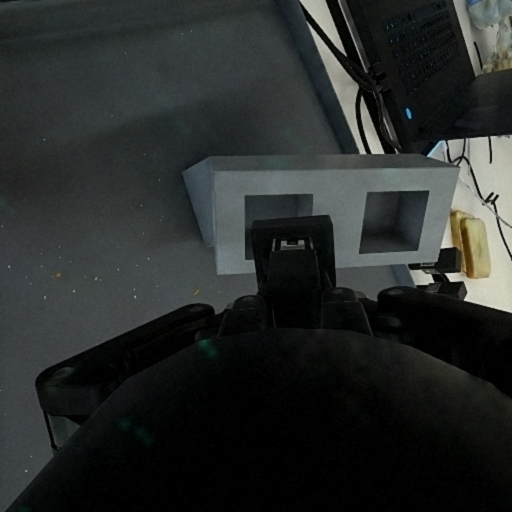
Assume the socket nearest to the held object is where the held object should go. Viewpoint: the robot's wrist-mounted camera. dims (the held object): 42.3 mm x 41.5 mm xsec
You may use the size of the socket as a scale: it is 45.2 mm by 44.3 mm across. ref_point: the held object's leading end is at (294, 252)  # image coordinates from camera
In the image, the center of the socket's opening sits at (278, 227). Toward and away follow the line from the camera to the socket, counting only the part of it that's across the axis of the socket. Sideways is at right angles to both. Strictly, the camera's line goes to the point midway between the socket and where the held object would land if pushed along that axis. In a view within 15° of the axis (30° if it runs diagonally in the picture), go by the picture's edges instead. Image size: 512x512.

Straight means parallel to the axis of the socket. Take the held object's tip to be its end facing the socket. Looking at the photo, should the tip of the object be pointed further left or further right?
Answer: It should be pointed further left.
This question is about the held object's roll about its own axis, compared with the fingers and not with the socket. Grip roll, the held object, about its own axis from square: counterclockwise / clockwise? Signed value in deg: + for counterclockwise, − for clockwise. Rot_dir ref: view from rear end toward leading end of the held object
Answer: -1
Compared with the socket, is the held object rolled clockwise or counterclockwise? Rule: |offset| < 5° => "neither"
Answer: Counterclockwise
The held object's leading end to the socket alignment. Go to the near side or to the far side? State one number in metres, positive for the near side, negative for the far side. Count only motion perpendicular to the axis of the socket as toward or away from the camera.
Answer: -0.0001
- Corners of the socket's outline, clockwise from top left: (244, 195), (315, 193), (309, 256), (244, 260)
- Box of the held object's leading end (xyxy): [252, 213, 333, 286]
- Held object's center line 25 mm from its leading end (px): (294, 273)
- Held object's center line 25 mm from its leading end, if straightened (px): (306, 273)
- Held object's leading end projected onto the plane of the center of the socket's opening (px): (279, 227)
